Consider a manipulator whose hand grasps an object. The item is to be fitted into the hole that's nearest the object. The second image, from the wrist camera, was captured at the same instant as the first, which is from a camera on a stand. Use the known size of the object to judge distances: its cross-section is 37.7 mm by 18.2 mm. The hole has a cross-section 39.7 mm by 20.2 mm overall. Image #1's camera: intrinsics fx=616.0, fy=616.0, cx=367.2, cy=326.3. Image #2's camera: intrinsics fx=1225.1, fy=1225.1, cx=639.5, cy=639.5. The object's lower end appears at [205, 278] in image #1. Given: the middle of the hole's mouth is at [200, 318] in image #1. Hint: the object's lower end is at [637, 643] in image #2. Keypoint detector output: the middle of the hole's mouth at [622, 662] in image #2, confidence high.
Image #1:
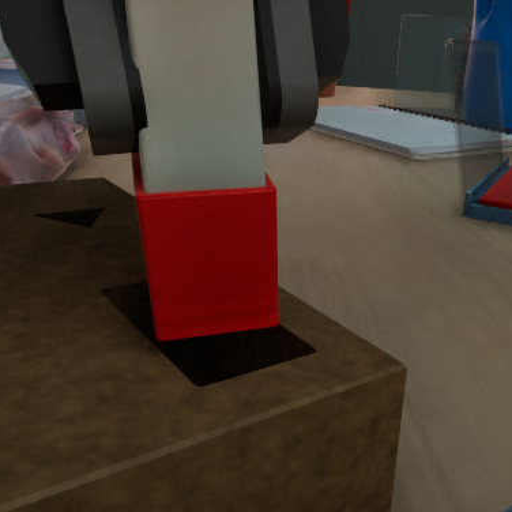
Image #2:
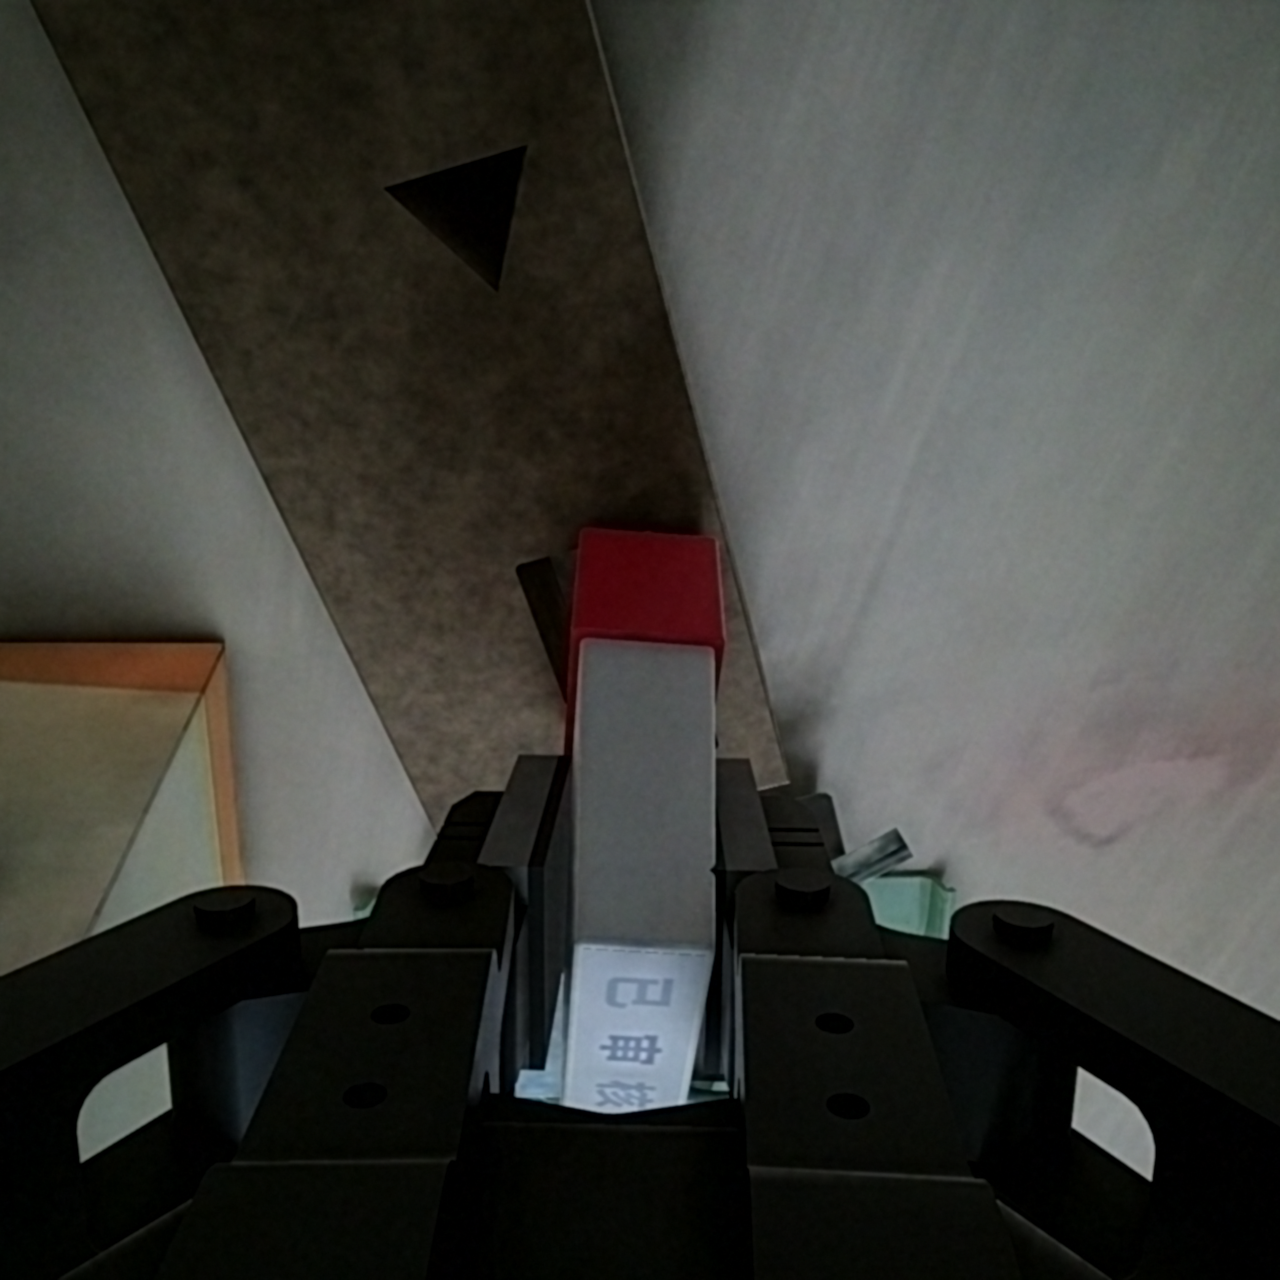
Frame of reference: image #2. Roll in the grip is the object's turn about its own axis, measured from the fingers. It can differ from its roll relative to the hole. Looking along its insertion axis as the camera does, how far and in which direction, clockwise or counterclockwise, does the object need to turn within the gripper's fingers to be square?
It needs to turn 4° counterclockwise in the fingers.
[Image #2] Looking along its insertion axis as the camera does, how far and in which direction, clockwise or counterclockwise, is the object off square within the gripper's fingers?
It's 4° clockwise off square in the fingers.
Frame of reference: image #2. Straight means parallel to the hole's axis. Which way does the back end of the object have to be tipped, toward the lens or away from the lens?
Toward the lens
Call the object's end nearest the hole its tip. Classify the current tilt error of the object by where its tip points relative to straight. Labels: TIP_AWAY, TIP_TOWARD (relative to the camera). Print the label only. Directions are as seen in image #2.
TIP_TOWARD
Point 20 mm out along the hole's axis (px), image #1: [195, 199]
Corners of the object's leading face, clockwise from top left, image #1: [145, 239], [239, 232], [280, 327], [156, 343]
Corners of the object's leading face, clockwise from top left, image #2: [580, 526], [718, 536], [687, 746], [567, 738]
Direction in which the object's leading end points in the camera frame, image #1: [-0.06, 0.85, 0.52]
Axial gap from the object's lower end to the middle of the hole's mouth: 4.6 mm
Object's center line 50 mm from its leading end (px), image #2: [633, 930]
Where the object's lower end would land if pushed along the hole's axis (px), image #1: [206, 302]
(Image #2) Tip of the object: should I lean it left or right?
Left.
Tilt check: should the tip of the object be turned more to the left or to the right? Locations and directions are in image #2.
left
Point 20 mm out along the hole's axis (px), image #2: [627, 746]
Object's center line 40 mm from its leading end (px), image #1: [181, 21]
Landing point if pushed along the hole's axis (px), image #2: [636, 626]
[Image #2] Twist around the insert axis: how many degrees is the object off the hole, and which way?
20°, clockwise
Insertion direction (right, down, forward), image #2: [-0.05, -0.54, 0.84]
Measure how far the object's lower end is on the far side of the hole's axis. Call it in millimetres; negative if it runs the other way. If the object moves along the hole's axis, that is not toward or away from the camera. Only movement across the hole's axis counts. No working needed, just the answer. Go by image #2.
-6.0
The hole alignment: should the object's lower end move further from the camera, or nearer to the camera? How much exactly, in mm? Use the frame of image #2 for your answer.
Further, 6.0 mm
